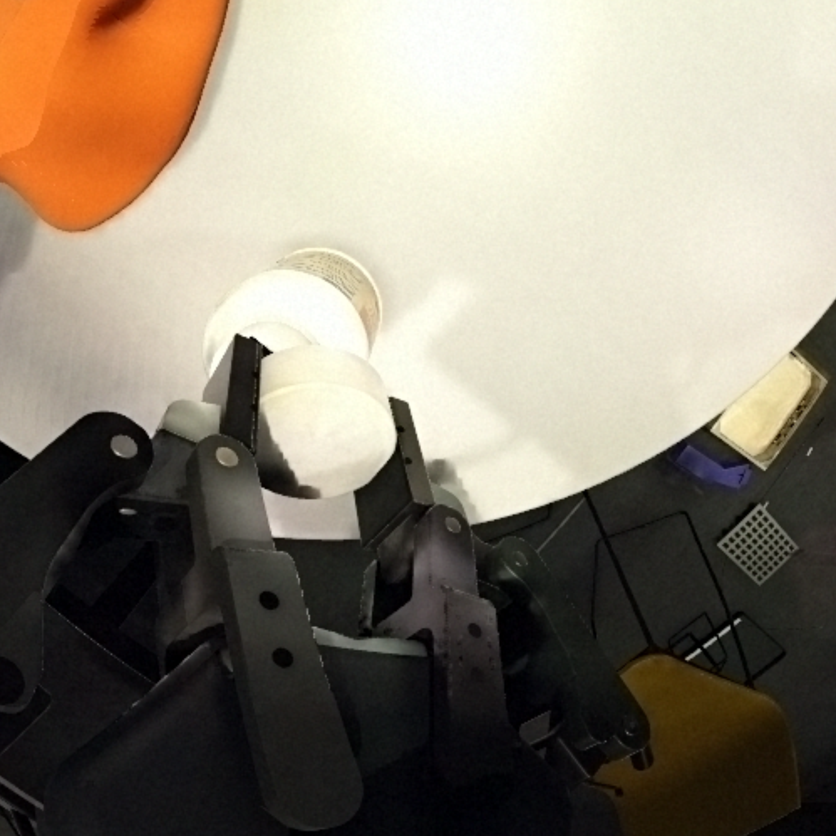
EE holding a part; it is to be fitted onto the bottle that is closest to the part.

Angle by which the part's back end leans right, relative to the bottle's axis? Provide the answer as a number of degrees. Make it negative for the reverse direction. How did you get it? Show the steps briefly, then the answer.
Leading end at [311, 406]
10 mm back along its center line: [313, 433]
If it were straight, that would be at [303, 423]
The difference has a component of 9.2 px right
At about 4.08 px/mm, that's 9.2 / 4.08 = 2.3 mm
Its back end leans asin(2.3 / 10) = 13° that way, so its leading end points left
=> 13
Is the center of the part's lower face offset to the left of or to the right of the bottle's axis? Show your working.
Leading end at [311, 406], bottle at [260, 384]
Gap along the axis ≈ 12.6 mm
Pushed straight on, it lands at [320, 388]
Its miss has a component of 59.9 px right
Scale that way ≈ 3.47 px/mm
Offset = 59.9 / 3.47 = 17.3 mm
=> right
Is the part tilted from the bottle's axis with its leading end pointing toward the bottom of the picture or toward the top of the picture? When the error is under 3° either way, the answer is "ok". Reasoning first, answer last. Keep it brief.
Leading end at [311, 406]
10 mm back along its center line: [313, 433]
If it were straight, that would be at [303, 423]
The difference has a component of 10.7 px toward the bottom of the picture
At about 3.66 px/mm, that's 10.7 / 3.66 = 2.9 mm
Its back end leans asin(2.9 / 10) = 17° that way, so its leading end points toward the top of the picture
=> up
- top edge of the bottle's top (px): [258, 332]
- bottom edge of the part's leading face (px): [311, 458]
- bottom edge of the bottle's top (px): [262, 432]
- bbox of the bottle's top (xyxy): [210, 332, 313, 432]
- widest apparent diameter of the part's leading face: 152 px
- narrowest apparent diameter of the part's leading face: 113 px
